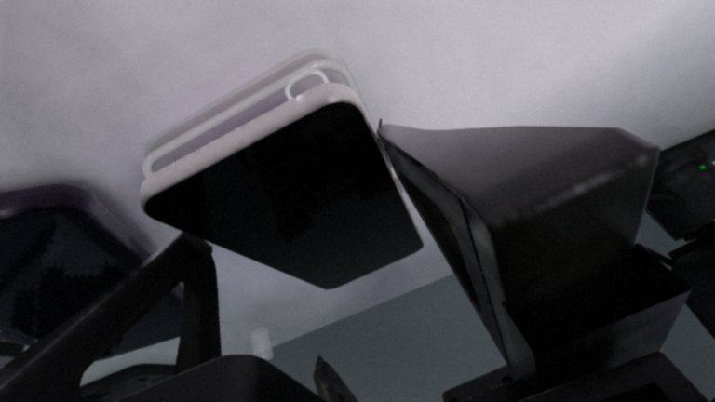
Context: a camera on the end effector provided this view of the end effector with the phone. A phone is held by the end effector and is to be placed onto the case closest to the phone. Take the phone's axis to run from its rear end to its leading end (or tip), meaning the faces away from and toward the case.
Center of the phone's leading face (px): (329, 220)
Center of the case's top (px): (328, 210)
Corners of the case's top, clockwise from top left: (122, 170), (341, 46), (421, 227), (324, 274)
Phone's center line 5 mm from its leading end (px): (333, 229)
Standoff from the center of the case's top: 8 mm
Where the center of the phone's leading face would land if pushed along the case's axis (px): (325, 207)
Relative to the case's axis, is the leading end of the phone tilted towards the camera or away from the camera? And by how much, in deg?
Towards, 0.8 deg
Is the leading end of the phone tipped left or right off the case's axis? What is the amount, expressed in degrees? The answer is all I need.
Right, 0.5 deg
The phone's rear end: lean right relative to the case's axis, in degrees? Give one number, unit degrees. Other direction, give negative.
-0.5
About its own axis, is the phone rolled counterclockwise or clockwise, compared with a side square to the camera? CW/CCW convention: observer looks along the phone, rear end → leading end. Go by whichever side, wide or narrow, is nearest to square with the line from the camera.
Counterclockwise
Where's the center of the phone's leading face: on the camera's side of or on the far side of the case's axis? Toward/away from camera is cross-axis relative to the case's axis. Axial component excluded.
Camera's side
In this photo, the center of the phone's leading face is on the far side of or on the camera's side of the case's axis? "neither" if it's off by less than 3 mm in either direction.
Camera's side
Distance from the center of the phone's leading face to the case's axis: 4 mm
